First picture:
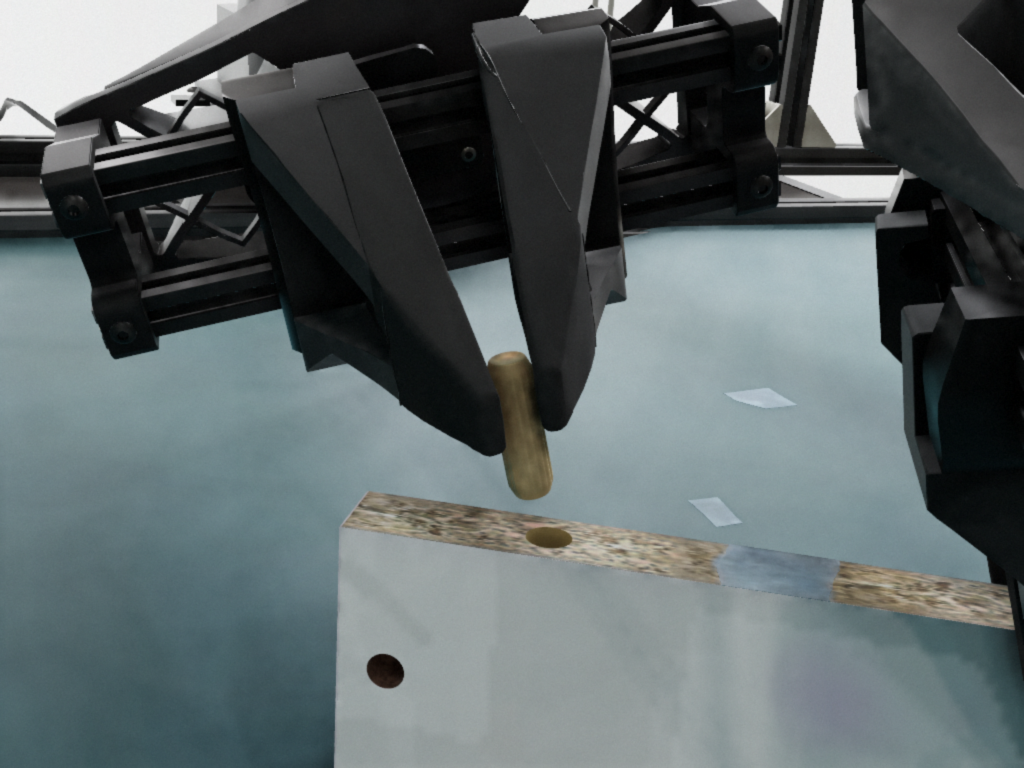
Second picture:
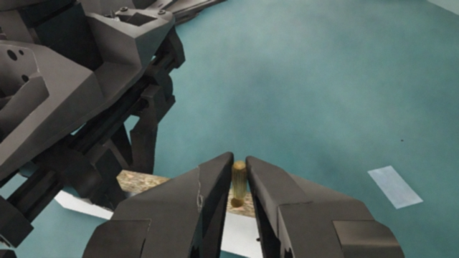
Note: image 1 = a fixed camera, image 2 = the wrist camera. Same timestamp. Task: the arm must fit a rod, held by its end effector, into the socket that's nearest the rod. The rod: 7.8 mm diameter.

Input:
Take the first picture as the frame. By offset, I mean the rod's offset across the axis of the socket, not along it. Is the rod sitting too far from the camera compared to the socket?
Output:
Yes
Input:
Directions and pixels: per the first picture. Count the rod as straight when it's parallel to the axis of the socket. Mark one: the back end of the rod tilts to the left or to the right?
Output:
left
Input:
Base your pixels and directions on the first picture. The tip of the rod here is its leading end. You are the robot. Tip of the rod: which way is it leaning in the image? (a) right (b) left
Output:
a
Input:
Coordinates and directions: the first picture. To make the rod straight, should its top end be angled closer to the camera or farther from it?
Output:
It should be angled farther from the camera.
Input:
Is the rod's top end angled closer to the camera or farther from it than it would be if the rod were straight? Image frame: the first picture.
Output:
It's angled closer to the camera.
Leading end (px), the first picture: (533, 492)
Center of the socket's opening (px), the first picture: (548, 537)
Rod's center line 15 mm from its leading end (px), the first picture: (517, 412)
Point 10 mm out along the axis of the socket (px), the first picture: (554, 484)
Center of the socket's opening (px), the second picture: (237, 201)
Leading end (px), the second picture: (239, 195)
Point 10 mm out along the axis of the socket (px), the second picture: (232, 191)
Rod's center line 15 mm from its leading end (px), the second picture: (239, 177)
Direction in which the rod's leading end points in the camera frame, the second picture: [0.01, 0.74, 0.67]
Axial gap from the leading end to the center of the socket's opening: 7.8 mm
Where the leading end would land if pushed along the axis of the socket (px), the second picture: (242, 203)
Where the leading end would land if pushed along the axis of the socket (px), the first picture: (529, 533)
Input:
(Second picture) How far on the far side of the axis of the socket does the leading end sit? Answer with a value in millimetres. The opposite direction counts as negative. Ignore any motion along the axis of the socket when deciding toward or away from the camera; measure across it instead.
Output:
-2.6
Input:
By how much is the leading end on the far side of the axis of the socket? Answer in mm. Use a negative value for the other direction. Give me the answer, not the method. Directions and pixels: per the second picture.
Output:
-2.6
